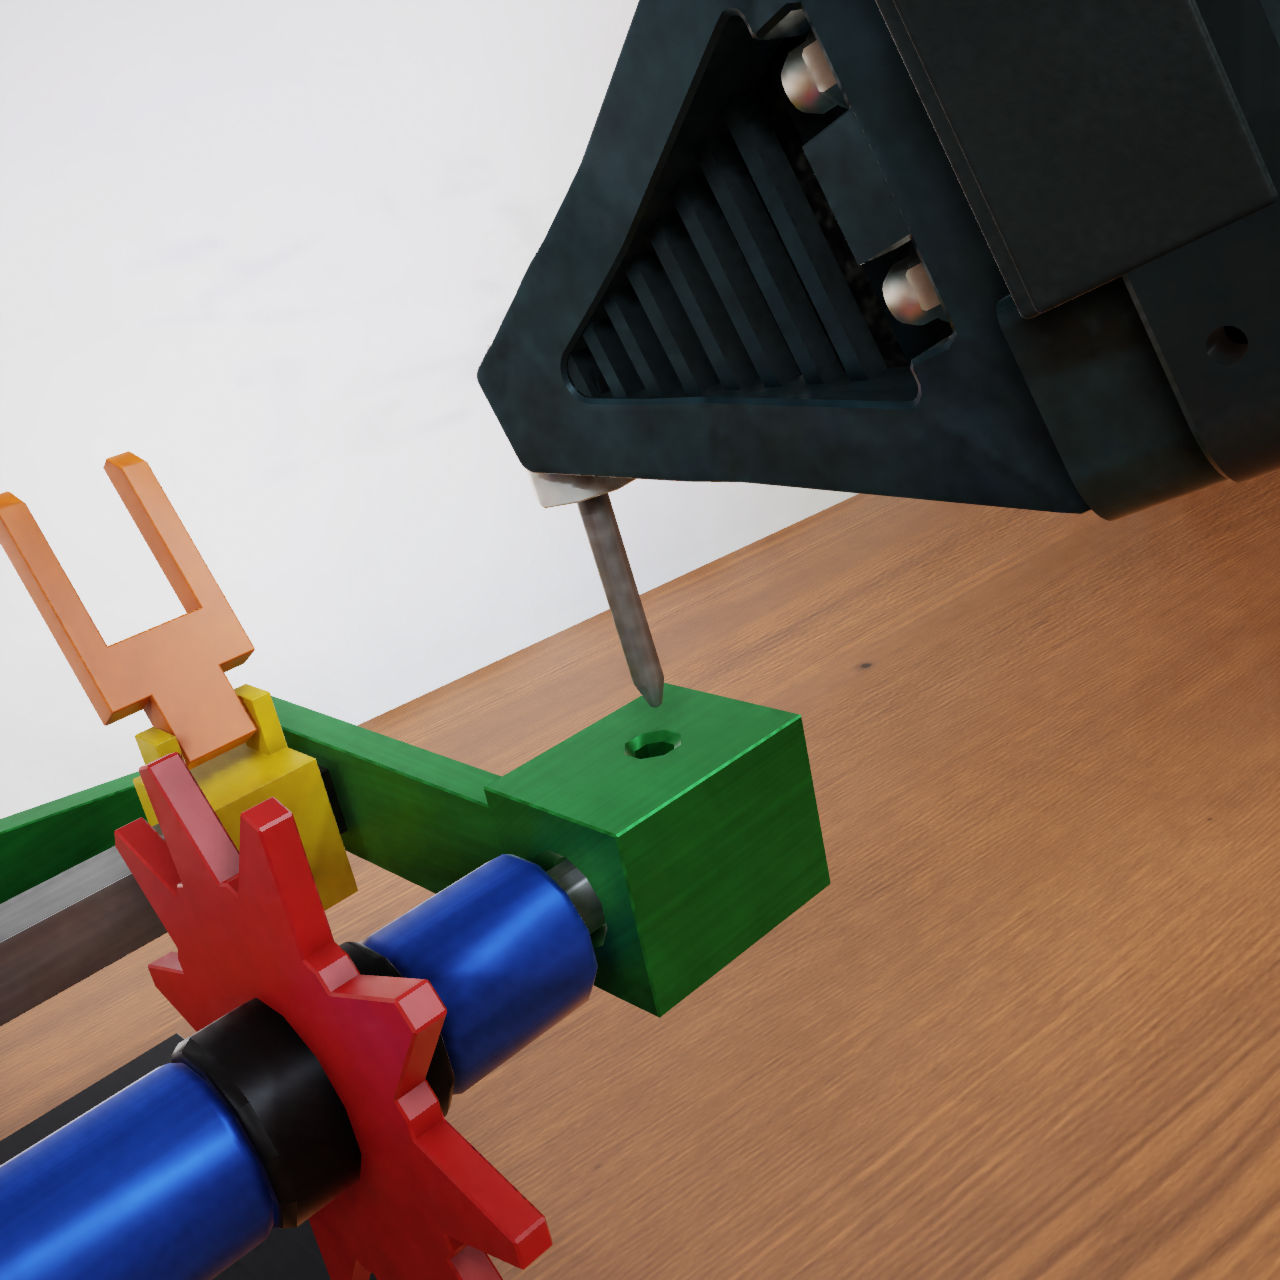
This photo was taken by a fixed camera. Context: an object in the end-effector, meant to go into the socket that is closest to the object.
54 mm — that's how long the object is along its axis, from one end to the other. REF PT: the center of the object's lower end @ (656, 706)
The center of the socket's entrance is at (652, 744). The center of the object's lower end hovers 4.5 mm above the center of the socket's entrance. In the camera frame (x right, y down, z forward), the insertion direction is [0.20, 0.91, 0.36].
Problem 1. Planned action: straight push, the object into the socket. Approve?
No. Tilt the object's upper end 5° right and 5° to the near side, pivoting on its lower end. Move the object 1.7 mm left and 2.4 mm to the near side. Then slide it straight in.
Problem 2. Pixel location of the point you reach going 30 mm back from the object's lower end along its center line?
(594, 503)
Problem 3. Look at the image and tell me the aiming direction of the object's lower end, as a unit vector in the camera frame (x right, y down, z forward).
[0.28, 0.92, 0.28]
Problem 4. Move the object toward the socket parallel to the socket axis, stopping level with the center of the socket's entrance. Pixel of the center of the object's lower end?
(662, 734)
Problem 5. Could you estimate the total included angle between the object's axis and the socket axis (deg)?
7°
